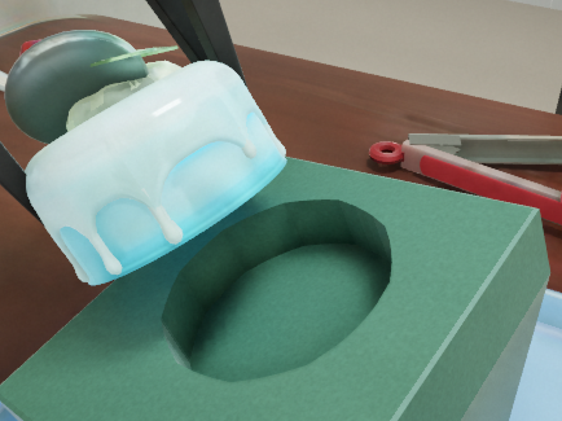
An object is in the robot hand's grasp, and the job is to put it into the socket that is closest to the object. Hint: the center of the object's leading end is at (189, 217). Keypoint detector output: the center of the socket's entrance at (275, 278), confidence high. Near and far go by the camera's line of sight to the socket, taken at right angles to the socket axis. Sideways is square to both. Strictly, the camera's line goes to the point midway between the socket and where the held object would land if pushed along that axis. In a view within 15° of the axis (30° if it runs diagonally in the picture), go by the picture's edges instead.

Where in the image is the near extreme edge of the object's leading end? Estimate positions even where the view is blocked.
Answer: (192, 240)
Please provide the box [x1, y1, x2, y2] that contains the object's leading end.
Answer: [88, 158, 287, 286]
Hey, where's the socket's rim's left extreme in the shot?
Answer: (163, 340)
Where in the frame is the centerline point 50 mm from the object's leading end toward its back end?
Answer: (92, 67)
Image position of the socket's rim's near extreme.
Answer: (322, 357)
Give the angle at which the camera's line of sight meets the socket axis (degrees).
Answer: 51 deg
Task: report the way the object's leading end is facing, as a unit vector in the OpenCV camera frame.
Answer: [0.49, 0.84, 0.22]
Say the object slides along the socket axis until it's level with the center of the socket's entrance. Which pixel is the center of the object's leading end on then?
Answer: (213, 259)
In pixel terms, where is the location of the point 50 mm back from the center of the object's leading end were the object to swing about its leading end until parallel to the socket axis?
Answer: (106, 70)
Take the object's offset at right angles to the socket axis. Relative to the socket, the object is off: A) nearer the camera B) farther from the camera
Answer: B
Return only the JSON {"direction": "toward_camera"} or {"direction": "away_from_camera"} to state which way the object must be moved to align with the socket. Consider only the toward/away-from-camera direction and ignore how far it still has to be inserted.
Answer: {"direction": "toward_camera"}
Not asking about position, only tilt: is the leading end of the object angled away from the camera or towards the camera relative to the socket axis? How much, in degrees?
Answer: towards, 23 deg
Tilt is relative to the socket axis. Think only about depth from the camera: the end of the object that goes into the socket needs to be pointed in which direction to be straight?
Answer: Away from the camera
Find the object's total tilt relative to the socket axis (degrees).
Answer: 23 deg
